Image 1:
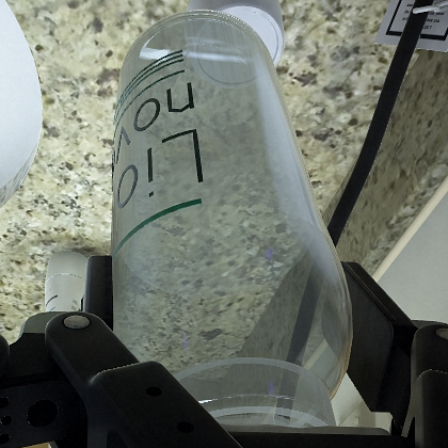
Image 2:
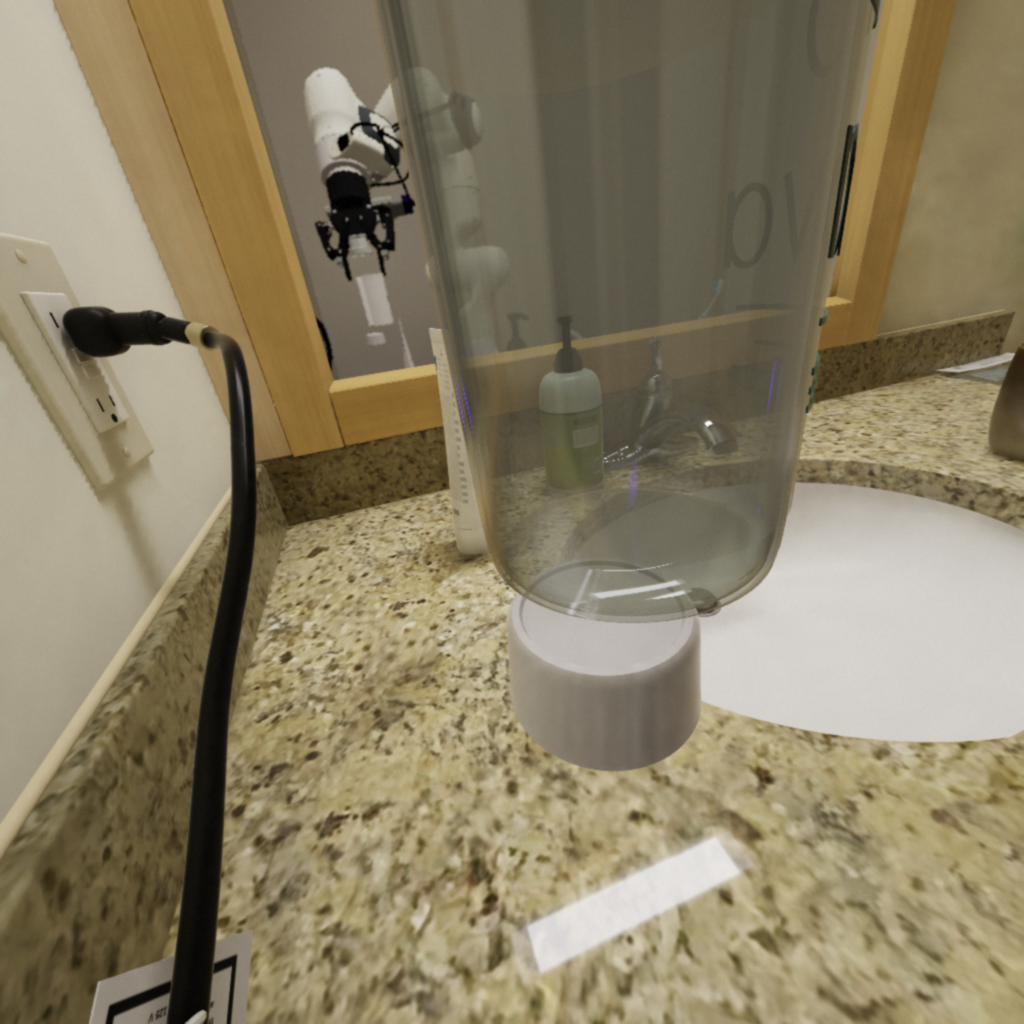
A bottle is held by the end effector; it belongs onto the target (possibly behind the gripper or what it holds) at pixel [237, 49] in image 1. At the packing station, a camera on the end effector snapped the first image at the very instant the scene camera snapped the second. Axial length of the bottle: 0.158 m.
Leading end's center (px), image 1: (194, 78)
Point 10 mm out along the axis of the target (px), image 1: (240, 63)
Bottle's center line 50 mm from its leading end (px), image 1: (206, 167)
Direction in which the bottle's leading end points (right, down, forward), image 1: [0.00, -0.74, 0.67]
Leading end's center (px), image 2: (622, 539)
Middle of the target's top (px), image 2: (598, 606)
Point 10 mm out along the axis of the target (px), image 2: (597, 559)
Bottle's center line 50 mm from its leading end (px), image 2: (613, 266)
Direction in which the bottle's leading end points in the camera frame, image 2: [0.14, 0.89, 0.44]
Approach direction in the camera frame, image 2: [0.12, 0.88, 0.45]
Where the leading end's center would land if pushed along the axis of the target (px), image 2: (623, 554)
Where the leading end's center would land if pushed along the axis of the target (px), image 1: (194, 73)

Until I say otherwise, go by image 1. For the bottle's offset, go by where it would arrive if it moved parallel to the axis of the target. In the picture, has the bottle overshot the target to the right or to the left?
It has overshot to the left.

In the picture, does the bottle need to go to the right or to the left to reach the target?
It needs to go to the right.

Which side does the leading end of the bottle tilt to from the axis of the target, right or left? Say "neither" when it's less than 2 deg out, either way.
neither

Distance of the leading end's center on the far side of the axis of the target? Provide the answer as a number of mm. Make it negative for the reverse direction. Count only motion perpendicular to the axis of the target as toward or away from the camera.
+6

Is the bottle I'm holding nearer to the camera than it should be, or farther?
It's farther than it should be.

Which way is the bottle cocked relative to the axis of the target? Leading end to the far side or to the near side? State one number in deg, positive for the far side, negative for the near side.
-1

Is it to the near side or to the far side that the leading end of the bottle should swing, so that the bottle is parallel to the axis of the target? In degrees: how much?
Far side, 1 deg

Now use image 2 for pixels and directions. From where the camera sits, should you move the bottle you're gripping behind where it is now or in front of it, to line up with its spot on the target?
In front

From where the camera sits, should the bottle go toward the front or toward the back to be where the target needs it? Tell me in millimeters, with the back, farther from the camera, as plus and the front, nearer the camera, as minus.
-17 mm
